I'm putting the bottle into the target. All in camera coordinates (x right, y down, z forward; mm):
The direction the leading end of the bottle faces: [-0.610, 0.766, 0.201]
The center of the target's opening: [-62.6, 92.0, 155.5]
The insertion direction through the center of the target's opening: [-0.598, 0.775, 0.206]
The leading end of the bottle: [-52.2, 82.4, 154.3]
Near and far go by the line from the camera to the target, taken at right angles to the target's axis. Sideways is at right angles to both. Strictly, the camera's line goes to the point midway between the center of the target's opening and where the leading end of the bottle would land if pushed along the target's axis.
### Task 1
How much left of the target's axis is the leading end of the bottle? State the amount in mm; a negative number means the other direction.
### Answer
-2.2

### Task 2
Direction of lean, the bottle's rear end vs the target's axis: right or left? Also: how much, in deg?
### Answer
Right, 0.9°

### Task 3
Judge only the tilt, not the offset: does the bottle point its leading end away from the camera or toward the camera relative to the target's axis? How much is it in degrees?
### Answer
Toward, 0.3°

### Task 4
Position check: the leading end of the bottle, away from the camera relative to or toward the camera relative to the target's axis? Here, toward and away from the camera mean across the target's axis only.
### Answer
Away
